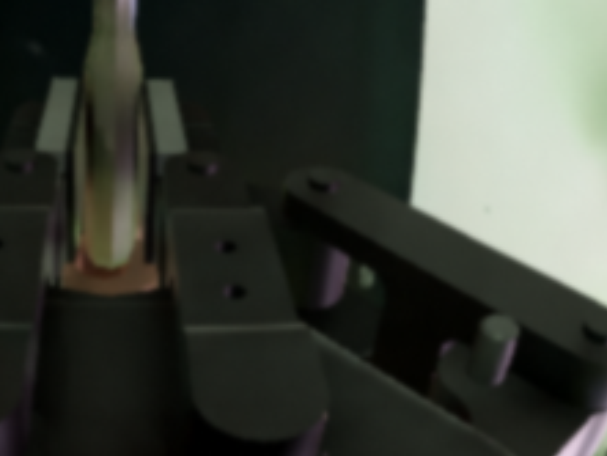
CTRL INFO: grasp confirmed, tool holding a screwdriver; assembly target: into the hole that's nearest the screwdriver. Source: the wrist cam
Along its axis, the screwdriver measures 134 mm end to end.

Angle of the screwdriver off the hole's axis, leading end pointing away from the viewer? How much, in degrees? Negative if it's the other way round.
7.9
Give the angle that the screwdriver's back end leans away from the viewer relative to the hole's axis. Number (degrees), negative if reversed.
-7.9
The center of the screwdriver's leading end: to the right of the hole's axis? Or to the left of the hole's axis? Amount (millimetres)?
1.6 mm right
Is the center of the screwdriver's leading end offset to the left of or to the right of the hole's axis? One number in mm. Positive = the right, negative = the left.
1.6
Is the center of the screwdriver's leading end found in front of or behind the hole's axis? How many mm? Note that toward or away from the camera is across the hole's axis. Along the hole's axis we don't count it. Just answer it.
0.4 mm in front
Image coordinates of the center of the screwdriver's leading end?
x=109, y=253
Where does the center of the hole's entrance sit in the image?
x=102, y=262
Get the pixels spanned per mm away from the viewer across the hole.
2.3
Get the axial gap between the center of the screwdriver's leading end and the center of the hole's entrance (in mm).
2.9
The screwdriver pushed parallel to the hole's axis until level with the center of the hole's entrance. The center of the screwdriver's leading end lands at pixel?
x=109, y=263
